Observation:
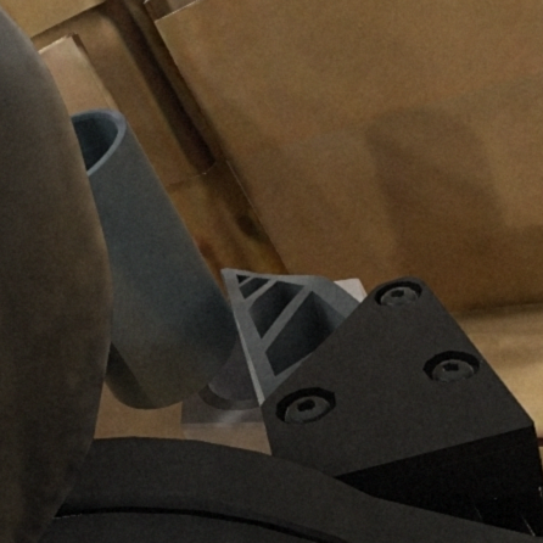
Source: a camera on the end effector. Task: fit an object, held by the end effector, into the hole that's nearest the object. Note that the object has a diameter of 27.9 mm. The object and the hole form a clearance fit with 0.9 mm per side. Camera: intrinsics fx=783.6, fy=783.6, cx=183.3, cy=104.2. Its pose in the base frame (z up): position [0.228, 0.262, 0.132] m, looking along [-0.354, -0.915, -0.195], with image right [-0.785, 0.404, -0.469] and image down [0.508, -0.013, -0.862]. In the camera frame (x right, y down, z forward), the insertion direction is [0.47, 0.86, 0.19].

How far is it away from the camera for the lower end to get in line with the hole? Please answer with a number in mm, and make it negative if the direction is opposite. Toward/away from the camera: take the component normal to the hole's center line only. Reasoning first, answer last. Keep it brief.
Lower end at [171, 349], hole at [272, 347]
Gap along the axis ≈ 11.6 mm
Pushed straight in, it lands at [199, 396]
Its miss has a component of 2.8 px towards the camera
Scale that way ≈ 2.58 px/mm
Offset = 2.8 / 2.58 = 1.1 mm
Answer: +1.1

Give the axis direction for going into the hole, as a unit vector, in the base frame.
[0.00, 0.00, -1.00]

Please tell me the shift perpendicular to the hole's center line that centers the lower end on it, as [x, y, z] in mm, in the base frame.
[-17.2, 3.4, 0.0]

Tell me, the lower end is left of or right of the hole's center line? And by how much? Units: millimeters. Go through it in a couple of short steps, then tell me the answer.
Lower end at [171, 349], hole at [272, 347]
Gap along the axis ≈ 11.6 mm
Pushed straight in, it lands at [199, 396]
Its miss has a component of 88.2 px left
Scale that way ≈ 5.04 px/mm
Offset = 88.2 / 5.04 = 17.5 mm
Answer: left, 17.5 mm

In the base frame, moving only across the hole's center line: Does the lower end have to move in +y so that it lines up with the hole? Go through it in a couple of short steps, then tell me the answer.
Move right ≈ 17.5 mm, along [-0.97, 0.25, 0.00]
Move away from the camera ≈ 1.1 mm, along [-0.25, -0.97, 0.00]
y: 17.5 × 0.25 + 1.1 × -0.97 = 3.3 mm
Answer: yes

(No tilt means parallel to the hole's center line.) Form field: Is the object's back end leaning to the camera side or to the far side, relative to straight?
The back end leans 14° to the camera side.

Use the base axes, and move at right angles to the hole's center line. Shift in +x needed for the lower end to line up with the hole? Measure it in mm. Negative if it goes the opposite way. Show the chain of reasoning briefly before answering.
Move right ≈ 17.5 mm, along [-0.97, 0.25, 0.00]
Move away from the camera ≈ 1.1 mm, along [-0.25, -0.97, 0.00]
x: 17.5 × -0.97 + 1.1 × -0.25 = -17.2 mm
Answer: -17.2

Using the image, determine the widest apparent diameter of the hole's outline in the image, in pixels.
149 px

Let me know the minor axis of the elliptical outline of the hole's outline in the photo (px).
76 px

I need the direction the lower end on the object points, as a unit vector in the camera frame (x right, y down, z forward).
[0.41, 0.81, 0.42]

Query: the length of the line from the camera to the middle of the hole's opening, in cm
16.6 cm
